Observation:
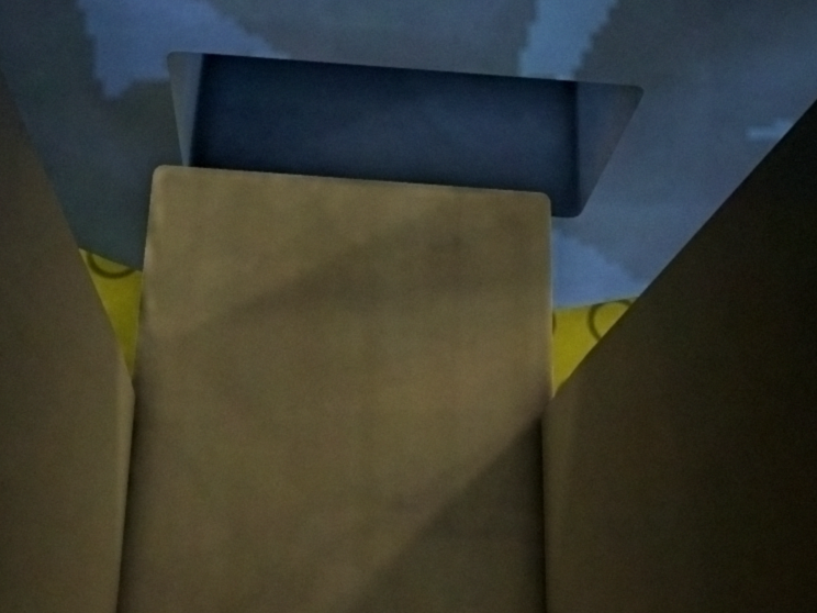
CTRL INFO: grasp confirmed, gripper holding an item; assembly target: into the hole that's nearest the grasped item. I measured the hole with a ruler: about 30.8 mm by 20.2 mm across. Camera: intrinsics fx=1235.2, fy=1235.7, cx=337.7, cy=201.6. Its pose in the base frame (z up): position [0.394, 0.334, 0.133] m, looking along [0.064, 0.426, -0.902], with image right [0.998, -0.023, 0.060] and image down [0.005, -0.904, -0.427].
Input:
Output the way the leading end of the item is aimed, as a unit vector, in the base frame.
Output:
[0.06, 0.99, 0.09]
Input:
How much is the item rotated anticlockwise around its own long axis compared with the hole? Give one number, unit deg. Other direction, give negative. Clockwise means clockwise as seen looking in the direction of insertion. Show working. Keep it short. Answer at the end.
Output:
Across its leading end, its midline runs from [159, 200] to [526, 227]
Matched to the hole, that would run from [160, 203] to [528, 224]
So it's rolled about 3° clockwise
Answer: -3
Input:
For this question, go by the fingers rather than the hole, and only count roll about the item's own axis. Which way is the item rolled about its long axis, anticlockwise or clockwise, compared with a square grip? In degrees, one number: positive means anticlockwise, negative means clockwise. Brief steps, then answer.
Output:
Across its leading end, its midline runs from [159, 200] to [526, 227]
Square in the fingers, that would run from [159, 202] to [527, 225]
So it's rolled about 1° clockwise
Answer: -1
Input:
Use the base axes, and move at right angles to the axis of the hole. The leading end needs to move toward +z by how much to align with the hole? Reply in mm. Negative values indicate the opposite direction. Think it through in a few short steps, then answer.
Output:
Move to the right ≈ 3.1 mm, along [0.99, -0.08, 0.06]
Move away from the viewer ≈ 0.6 mm, along [0.06, 0.00, -1.00]
z: 3.1 × 0.06 + 0.6 × -1.0 = -0.4 mm
Answer: -0.4
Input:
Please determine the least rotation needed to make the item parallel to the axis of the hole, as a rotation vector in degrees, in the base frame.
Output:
[-5, 0, -1]
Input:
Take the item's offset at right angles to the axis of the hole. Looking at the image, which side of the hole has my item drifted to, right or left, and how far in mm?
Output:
Left, 3.1 mm
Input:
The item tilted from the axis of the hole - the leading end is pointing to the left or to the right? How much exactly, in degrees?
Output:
1° left
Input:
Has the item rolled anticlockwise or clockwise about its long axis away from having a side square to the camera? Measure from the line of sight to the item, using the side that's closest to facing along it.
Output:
Clockwise
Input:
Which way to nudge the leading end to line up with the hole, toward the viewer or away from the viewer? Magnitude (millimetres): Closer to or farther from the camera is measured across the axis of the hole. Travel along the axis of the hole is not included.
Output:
0.6 mm away
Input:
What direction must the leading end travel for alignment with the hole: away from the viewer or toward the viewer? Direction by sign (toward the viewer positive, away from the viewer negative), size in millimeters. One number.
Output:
-0.6
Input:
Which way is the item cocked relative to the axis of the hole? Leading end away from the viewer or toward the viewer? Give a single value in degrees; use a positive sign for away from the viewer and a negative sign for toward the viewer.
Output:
-5
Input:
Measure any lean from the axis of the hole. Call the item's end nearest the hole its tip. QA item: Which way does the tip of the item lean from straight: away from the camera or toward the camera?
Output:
The tip leans 5° toward the camera.
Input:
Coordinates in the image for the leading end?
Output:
[344, 214]
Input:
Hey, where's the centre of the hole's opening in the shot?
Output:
[393, 143]
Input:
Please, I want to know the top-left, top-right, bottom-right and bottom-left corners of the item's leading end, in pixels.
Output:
[153, 160], [552, 190], [504, 258], [164, 234]
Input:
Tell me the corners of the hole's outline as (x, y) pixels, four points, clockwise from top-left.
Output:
[165, 50], [647, 86], [578, 218], [186, 189]
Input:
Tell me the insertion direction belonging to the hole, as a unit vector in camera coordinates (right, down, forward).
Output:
[0.06, -0.90, 0.43]
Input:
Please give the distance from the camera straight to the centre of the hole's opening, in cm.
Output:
8.8 cm
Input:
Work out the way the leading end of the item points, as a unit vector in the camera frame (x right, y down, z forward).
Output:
[0.05, -0.94, 0.34]
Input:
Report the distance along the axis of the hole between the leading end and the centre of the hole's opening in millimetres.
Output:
6.0 mm
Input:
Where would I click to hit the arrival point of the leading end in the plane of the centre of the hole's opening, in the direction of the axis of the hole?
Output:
[349, 136]
